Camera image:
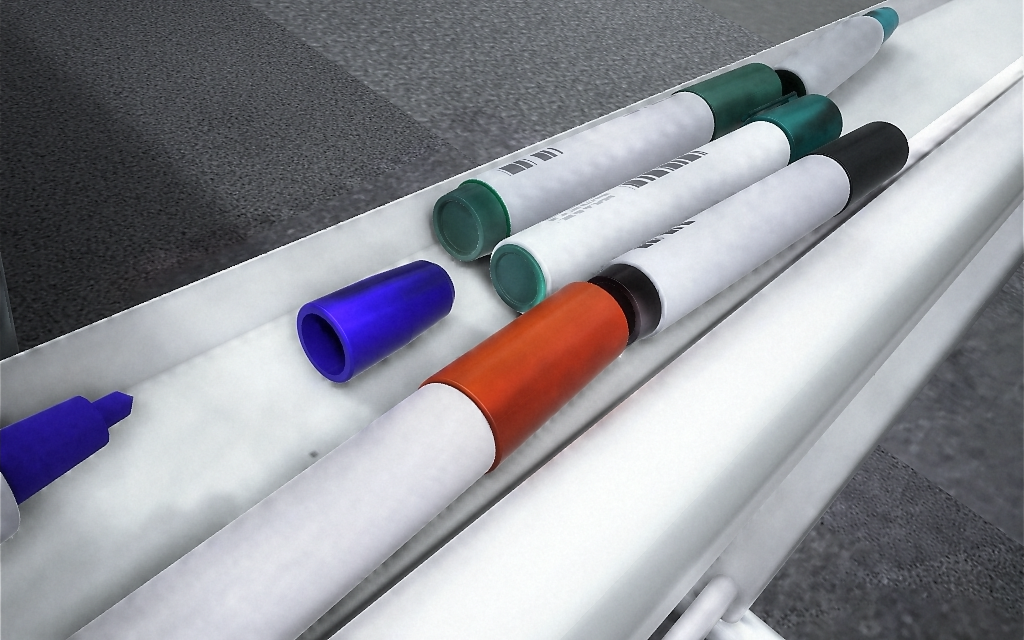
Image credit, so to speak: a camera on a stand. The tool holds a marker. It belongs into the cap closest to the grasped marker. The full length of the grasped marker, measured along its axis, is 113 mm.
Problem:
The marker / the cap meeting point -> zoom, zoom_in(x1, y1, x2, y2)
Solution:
zoom_in(0, 40, 600, 640)
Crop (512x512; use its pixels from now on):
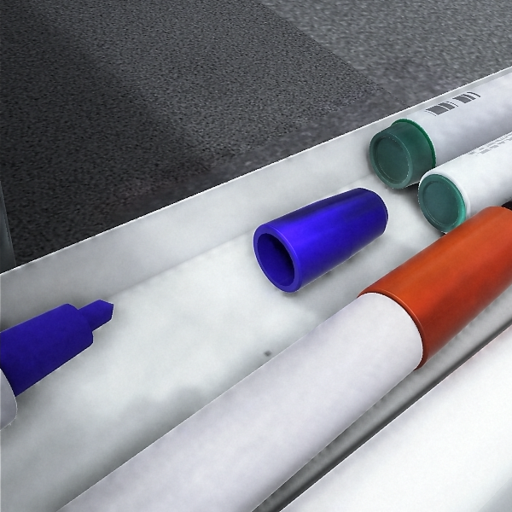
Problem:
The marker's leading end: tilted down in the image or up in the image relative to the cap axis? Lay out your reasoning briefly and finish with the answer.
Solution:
Leading end at [114, 304]
10 mm back along its center line: [60, 334]
If it were straight, that would be at [55, 332]
The difference has a component of 4.0 px down in the image
At about 6.3 px/mm, that's 4.0 / 6.3 = 0.6 mm
Its rear end leans asin(0.6 / 10) = 3° that way, so its leading end points up in the image
Final answer: Up
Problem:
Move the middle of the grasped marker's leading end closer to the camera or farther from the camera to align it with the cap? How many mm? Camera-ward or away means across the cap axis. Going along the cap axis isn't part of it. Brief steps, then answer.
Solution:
Leading end at [114, 304], cap at [275, 259]
Gap along the axis ≈ 33.3 mm
Pushed straight in, it lands at [270, 229]
Its miss has a component of 9.8 px closer to the camera
Scale that way ≈ 2.48 px/mm
Offset = 9.8 / 2.48 = 4.0 mm
Final answer: 4.0 mm farther
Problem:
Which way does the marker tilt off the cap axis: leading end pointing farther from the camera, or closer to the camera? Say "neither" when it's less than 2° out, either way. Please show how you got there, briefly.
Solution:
If it were straight, the marker would be seen about 73° from end-on
It's seen about 65° from end-on
Its rear end leans 73 - 65 = 8° closer to the camera, so its leading end points farther from the camera
Final answer: Farther
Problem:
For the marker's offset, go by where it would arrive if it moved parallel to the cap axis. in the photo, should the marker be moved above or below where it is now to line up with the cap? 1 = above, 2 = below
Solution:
2
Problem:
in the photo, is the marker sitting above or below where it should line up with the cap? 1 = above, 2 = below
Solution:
1
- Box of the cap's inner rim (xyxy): [257, 233, 294, 286]
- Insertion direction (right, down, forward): [0.65, -0.39, 0.65]
